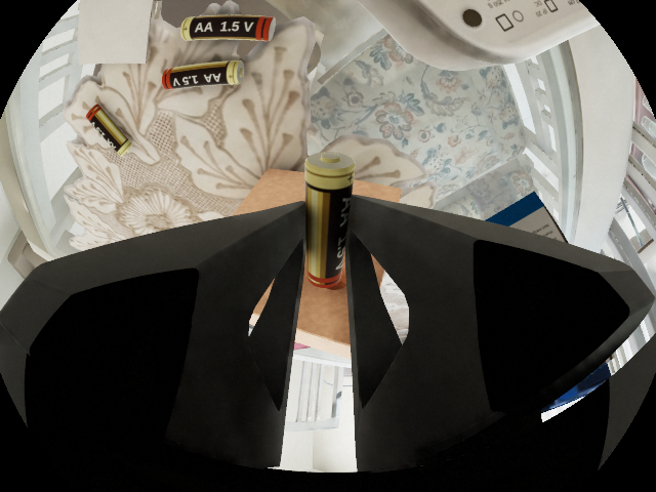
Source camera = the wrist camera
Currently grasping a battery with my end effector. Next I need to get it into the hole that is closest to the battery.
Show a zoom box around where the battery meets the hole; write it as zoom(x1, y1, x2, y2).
zoom(210, 80, 460, 330)
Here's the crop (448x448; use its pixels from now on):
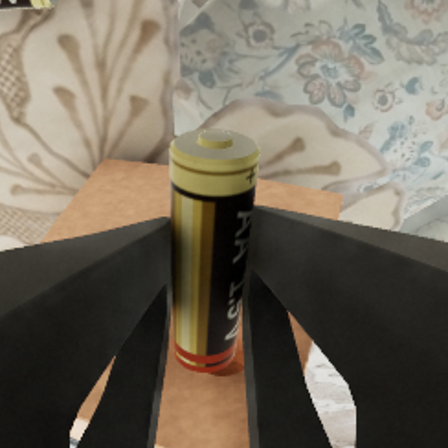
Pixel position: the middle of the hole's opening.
(223, 348)
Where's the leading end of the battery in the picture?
(203, 350)
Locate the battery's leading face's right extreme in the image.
(234, 348)
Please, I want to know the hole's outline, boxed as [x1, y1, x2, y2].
[192, 321, 254, 376]
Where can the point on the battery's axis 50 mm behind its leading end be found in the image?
(215, 135)
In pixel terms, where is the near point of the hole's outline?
(227, 376)
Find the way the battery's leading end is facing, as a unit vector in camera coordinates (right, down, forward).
[-0.05, 0.74, 0.67]
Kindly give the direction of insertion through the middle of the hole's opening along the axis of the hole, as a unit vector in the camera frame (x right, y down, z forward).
[0.08, 0.59, 0.81]
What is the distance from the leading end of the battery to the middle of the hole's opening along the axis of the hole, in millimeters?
11.4 mm
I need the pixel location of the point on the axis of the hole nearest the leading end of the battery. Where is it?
(220, 324)
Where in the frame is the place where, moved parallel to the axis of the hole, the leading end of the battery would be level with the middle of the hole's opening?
(208, 372)
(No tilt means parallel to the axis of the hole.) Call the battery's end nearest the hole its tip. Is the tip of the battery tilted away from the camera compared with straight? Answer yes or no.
no
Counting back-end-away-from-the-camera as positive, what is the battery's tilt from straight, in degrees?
10.7 degrees
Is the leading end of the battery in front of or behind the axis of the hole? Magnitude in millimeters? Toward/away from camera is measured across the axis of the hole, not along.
In front, 6.3 mm
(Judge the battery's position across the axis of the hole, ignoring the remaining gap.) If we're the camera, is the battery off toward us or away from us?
toward us
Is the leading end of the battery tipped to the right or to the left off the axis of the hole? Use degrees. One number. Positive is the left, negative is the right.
+8.6
